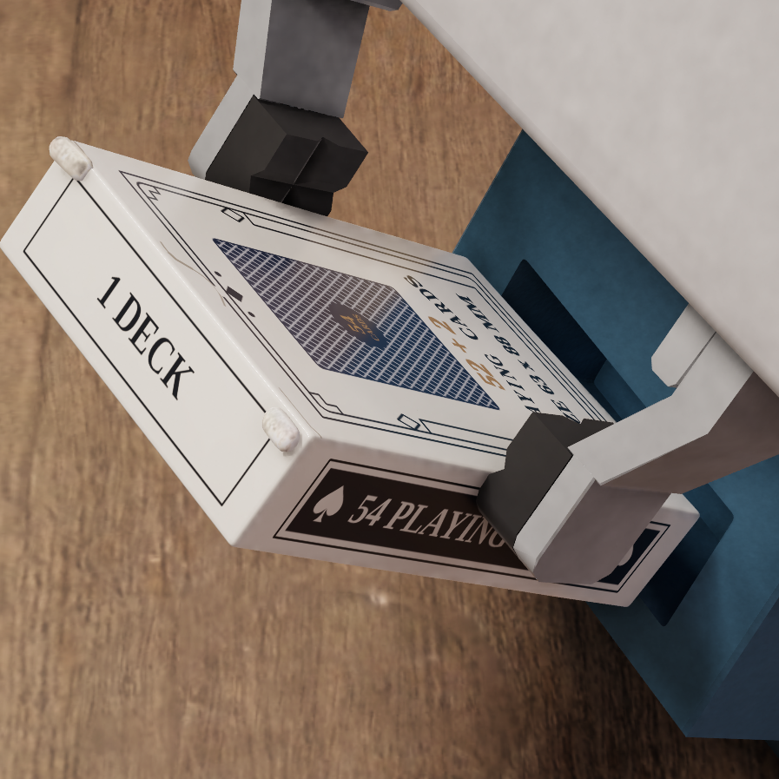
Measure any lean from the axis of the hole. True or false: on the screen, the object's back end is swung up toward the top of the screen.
True

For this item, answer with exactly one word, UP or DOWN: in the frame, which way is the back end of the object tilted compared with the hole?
UP

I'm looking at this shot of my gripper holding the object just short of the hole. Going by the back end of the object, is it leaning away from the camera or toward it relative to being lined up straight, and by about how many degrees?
Toward the camera, 11°

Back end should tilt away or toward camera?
away

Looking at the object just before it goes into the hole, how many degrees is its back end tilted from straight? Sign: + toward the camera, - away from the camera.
+11°
